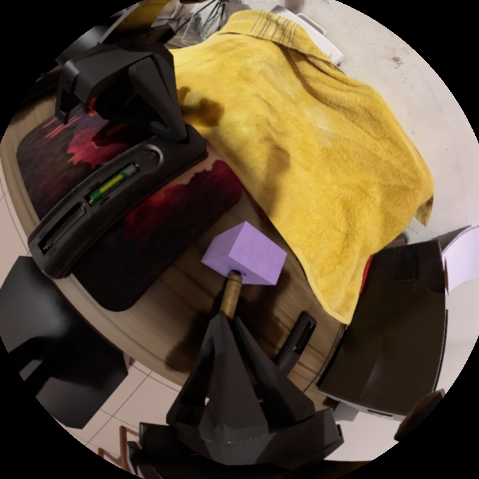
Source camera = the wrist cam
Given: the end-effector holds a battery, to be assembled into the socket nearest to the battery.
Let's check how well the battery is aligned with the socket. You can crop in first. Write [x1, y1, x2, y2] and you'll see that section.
[170, 230, 270, 330]
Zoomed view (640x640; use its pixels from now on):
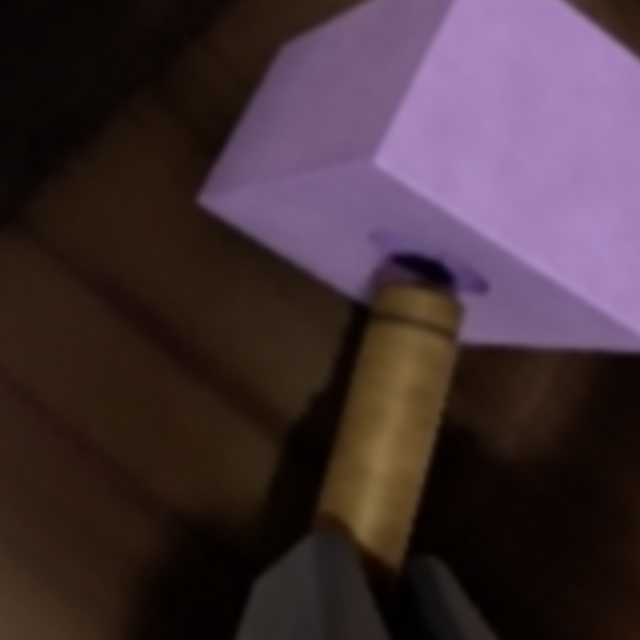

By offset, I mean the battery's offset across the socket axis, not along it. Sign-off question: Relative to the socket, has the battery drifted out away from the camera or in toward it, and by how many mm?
In toward the camera, 5.0 mm

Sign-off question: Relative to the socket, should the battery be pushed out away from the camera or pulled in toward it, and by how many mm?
Out away from the camera, 5.0 mm

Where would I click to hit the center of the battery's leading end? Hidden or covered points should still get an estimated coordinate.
(425, 285)

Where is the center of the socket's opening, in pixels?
(428, 263)

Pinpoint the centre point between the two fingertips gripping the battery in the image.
(348, 567)

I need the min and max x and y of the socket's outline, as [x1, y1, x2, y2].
[368, 230, 489, 294]

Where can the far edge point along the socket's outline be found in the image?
(422, 277)

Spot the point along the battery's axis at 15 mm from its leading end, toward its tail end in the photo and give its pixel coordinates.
(391, 413)

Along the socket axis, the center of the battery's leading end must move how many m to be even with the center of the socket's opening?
0.0038 m

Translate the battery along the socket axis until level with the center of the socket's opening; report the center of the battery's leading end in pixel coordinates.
(439, 256)
